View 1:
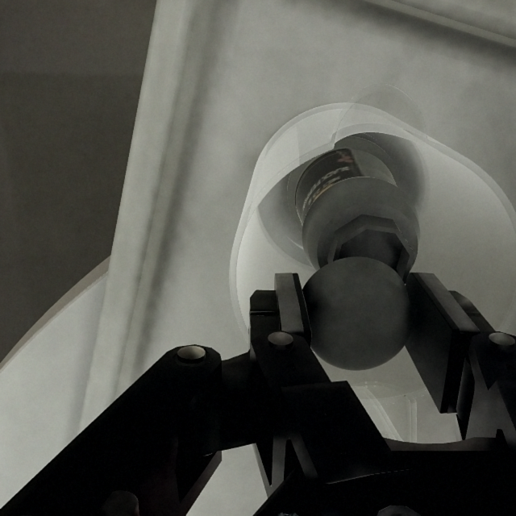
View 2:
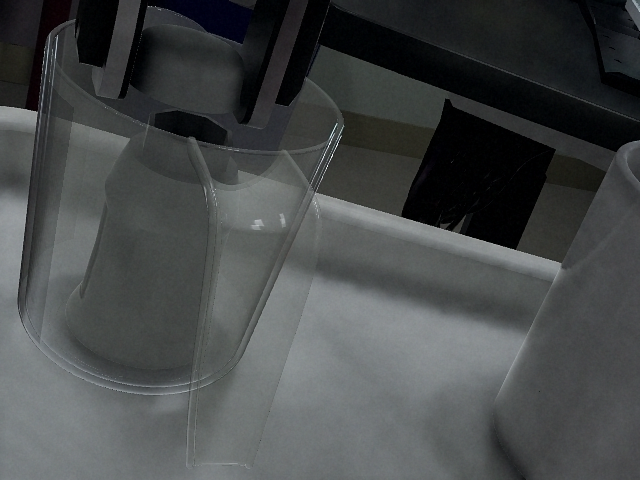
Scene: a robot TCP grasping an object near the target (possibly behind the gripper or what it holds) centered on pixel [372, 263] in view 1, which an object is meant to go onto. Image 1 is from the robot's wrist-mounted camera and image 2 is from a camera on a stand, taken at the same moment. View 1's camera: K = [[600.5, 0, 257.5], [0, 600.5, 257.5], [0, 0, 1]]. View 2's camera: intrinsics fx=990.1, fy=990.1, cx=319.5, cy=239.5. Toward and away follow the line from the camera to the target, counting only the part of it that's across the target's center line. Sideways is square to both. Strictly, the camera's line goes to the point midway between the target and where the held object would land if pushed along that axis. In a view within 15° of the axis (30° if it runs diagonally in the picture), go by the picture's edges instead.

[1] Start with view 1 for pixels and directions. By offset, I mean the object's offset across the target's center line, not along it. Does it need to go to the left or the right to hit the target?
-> right

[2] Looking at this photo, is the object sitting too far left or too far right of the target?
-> It's sitting too far left.

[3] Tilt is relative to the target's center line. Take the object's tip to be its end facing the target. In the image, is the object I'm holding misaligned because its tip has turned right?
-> No

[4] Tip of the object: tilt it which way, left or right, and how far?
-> 2° to the right

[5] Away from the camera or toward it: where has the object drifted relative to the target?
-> Away from it

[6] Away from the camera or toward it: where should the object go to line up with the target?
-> Toward it

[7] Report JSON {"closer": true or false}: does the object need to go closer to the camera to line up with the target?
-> {"closer": true}
